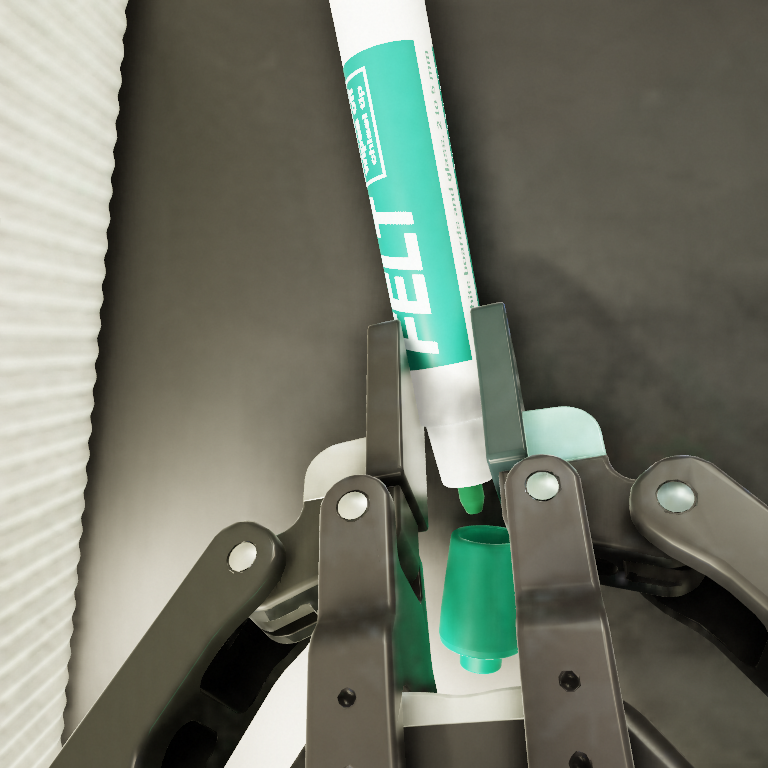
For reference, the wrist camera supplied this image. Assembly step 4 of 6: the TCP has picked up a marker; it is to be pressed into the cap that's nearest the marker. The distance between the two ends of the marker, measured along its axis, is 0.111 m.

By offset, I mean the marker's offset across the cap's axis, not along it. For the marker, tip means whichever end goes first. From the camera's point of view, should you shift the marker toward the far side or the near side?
The far side

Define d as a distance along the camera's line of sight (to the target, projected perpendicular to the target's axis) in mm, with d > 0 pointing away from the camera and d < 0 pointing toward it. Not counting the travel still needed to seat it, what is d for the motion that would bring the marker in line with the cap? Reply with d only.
2.1

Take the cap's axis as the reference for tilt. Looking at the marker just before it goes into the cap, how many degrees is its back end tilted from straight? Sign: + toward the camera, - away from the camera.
+3°

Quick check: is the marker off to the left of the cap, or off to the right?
It's off to the left.

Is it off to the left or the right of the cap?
left

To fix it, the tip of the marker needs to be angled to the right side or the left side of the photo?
It needs to be angled to the left side.

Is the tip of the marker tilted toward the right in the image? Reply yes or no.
yes

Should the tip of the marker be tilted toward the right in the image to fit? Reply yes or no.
no
